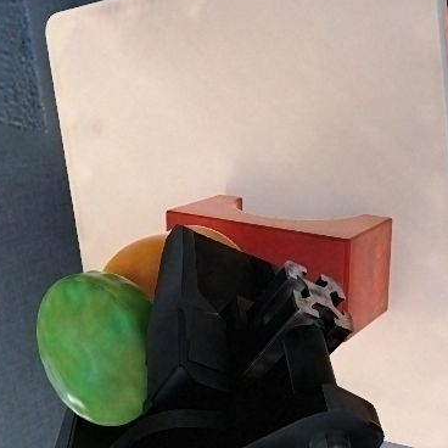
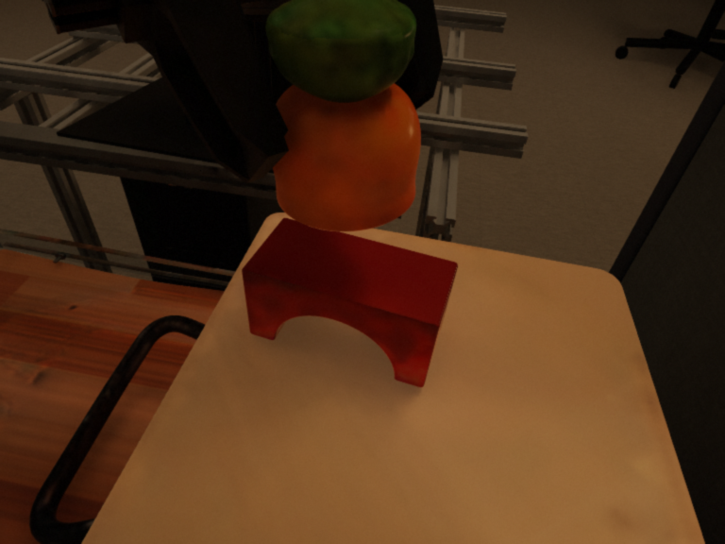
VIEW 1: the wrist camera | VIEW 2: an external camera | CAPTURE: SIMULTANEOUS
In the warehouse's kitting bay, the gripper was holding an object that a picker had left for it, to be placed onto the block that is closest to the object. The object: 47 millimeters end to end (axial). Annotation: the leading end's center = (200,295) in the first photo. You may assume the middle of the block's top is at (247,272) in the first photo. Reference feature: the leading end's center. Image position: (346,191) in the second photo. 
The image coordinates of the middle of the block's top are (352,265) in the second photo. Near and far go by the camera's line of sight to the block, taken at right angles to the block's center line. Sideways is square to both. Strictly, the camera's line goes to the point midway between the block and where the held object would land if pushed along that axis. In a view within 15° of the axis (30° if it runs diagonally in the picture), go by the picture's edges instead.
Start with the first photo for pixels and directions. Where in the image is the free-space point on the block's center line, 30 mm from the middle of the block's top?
(184,302)
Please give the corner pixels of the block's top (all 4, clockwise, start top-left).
(163,209), (349,239), (345,345), (165,298)
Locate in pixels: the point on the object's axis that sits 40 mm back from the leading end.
(98,348)
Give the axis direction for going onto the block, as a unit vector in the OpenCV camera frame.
[0.63, -0.18, 0.75]
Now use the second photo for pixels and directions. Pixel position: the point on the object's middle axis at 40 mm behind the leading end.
(341,29)
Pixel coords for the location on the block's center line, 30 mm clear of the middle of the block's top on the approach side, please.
(357,179)
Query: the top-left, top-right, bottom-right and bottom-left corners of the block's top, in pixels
(283,215), (459,261), (439,327), (239,268)
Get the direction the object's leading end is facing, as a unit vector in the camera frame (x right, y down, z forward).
[0.00, 0.74, 0.68]
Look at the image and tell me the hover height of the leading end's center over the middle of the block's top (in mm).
27 mm
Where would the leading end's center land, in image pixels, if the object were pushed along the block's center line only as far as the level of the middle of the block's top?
(343,265)
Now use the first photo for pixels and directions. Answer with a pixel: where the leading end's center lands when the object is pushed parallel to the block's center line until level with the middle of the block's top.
(255,269)
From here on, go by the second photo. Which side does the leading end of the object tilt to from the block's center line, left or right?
Right
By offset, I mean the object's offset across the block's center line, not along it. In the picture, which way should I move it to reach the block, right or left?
right
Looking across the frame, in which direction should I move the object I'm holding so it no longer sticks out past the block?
To the right.
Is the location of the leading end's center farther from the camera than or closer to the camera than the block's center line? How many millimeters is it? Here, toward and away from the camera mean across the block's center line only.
0 mm
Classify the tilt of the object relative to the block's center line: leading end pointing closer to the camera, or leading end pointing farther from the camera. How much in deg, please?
0°
